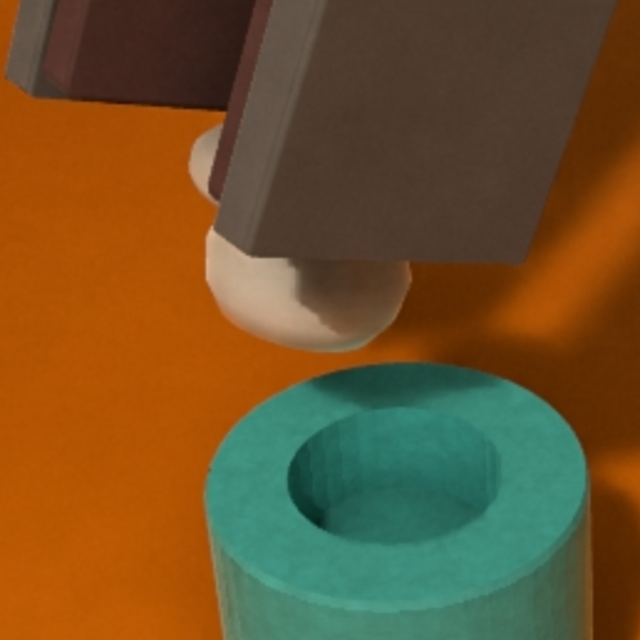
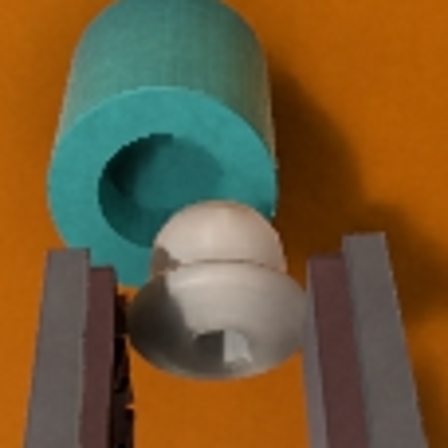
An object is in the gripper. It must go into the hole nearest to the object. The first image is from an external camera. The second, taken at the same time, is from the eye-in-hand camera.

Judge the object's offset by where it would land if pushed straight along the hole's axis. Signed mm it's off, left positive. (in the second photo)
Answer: -5.6 mm
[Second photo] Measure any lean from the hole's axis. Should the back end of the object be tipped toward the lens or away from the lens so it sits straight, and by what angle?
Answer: Toward the lens, 21°
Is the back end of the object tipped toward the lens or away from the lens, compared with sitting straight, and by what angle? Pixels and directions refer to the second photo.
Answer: Away from the lens, 21°
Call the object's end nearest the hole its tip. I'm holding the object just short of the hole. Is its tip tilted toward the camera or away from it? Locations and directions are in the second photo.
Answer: Toward the camera.
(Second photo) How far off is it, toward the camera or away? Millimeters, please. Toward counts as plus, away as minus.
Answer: +3.1 mm
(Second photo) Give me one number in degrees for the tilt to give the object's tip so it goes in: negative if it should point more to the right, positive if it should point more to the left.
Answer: -2°
